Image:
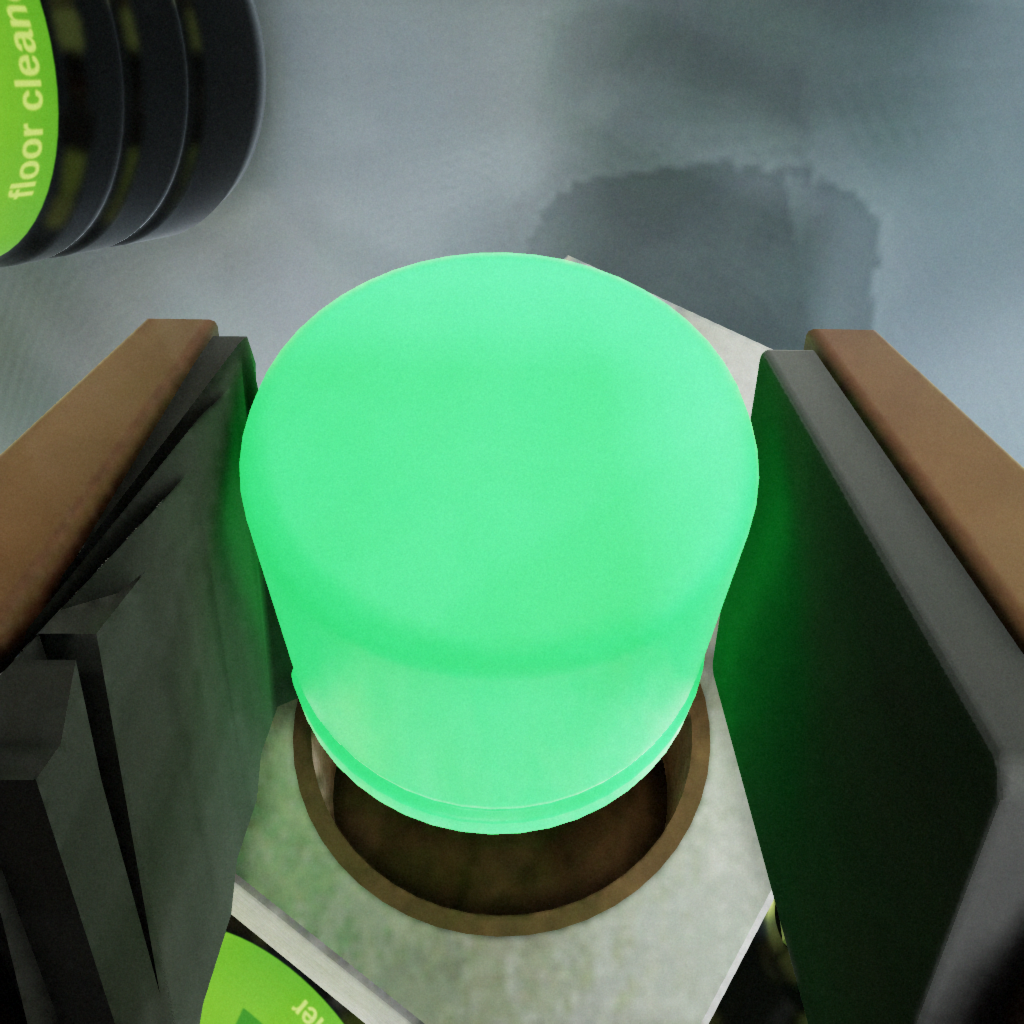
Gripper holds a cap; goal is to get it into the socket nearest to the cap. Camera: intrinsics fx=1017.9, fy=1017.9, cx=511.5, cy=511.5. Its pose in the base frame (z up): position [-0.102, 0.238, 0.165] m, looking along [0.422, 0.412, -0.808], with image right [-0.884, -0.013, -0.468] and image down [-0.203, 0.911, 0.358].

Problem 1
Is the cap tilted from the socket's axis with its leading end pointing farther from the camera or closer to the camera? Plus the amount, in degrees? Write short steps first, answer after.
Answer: If it were straight, the cap would be seen about 29° from end-on
It's seen about 26° from end-on
Its rear end leans 29 - 26 = 3° closer to the camera, so its leading end points farther from the camera
Final answer: farther, 3 deg
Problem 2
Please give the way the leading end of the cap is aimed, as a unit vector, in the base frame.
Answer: [0.26, 0.84, -0.47]
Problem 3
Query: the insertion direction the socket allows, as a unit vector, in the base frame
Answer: [0.24, 0.87, -0.43]
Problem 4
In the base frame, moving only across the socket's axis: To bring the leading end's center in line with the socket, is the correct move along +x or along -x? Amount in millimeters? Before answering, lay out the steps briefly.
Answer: Move right ≈ 0.6 mm, along [-0.88, 0.01, -0.47]
Move farther from the camera ≈ 0.2 mm, along [0.40, -0.49, -0.77]
x: 0.6 × -0.88 + 0.2 × 0.4 = -0.4 mm
Final answer: -x, 0.4 mm
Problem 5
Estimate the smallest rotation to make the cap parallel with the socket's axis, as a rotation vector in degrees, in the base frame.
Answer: [3, 0, 2]
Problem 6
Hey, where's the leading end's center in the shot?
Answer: [496, 631]
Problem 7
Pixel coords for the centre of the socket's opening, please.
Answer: [502, 718]
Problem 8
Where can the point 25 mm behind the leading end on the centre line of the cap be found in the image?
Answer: [500, 425]
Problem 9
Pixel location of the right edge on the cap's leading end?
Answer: [698, 635]
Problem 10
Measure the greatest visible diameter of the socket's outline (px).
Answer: 381 px
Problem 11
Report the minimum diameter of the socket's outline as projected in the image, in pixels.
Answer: 353 px
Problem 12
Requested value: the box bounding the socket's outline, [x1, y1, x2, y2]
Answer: [311, 560, 692, 914]
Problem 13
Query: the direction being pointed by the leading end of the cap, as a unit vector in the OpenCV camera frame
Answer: [-0.02, 0.54, 0.84]
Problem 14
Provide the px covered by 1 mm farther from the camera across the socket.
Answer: 10.6
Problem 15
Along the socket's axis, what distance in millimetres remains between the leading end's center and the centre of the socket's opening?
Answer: 15.6 mm
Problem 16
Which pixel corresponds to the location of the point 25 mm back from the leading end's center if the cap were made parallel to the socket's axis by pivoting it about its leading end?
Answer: [499, 406]
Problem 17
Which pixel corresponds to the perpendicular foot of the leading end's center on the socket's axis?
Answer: [504, 629]
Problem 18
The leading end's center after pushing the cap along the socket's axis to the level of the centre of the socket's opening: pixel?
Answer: [495, 719]
